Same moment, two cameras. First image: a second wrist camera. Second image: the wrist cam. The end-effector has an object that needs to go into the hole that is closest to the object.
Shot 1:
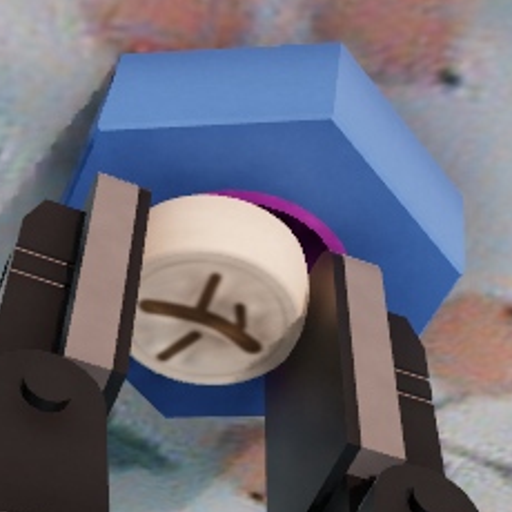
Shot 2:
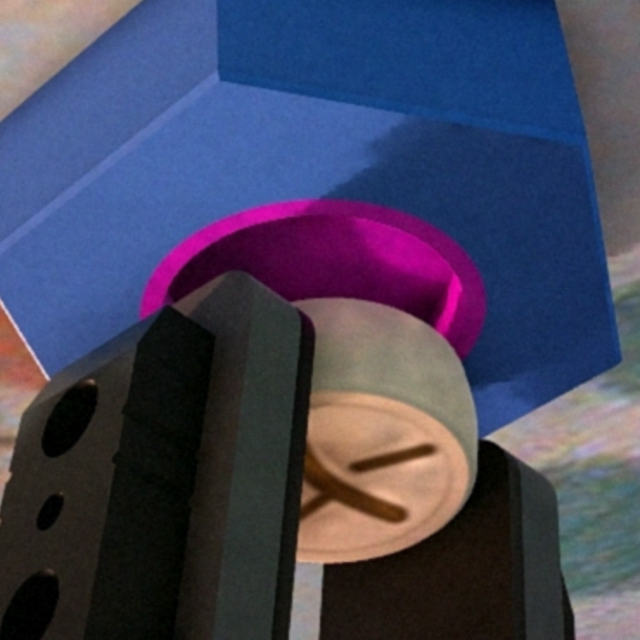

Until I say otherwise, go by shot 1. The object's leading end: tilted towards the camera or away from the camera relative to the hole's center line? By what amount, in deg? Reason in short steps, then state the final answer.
Leading end at (211, 264)
10 mm back along its center line: (204, 320)
If it were straight, that would be at (201, 316)
The difference has a component of 3.2 px away from the camera
At about 6.06 px/mm, that's 3.2 / 6.06 = 0.5 mm
Its back end leans asin(0.5 / 10) = 3° that way, so its leading end points towards the camera
=> towards, 3°
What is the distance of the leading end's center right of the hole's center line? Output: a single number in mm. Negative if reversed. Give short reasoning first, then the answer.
Leading end at (211, 264), hole at (241, 281)
Gap along the axis ≈ 3.2 mm
Pushed straight in, it lands at (214, 249)
Its miss has a component of 32.1 px left
Scale that way ≈ 7.63 px/mm
Offset = 32.1 / 7.63 = 4.2 mm
=> -4.2
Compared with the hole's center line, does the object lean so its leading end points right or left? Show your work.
Leading end at (211, 264)
10 mm back along its center line: (204, 320)
If it were straight, that would be at (201, 316)
The difference has a component of 4.4 px right
At about 8.14 px/mm, that's 4.4 / 8.14 = 0.5 mm
Its back end leans asin(0.5 / 10) = 3° that way, so its leading end points left
=> left
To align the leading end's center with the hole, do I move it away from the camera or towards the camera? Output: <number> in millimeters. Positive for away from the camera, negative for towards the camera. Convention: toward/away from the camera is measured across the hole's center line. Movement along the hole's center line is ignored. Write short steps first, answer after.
Shot 1: leading end at (211, 264), hole at (241, 281)
Shot 2: leading end at (326, 390), hole at (312, 319)
Let g be the gap along the axis, d the offset away from shot 1's camera, and s the offset to the right in shot 1
s ≈ -4.2 mm
In shot 1 it looks -1.5 mm out along the axis: 0.65 g + 0.76 d + 0.01 s = -1.5
In shot 2 it looks 6.3 mm out along the axis: 0.77 g - 0.52 d - 0.36 s = 6.3
Solving: g = 3.1 mm, d = -4.6 mm
=> 4.6
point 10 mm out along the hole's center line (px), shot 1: (232, 332)
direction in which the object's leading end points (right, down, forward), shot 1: [0.06, -0.65, 0.75]
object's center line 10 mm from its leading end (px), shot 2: (331, 481)
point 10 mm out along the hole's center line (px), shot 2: (318, 413)
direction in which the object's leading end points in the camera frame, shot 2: [0.00, -0.70, 0.71]
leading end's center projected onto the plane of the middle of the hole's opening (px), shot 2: (325, 362)
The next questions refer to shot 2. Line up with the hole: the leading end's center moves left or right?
left
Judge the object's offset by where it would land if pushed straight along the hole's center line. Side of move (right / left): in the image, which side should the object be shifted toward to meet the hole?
Left
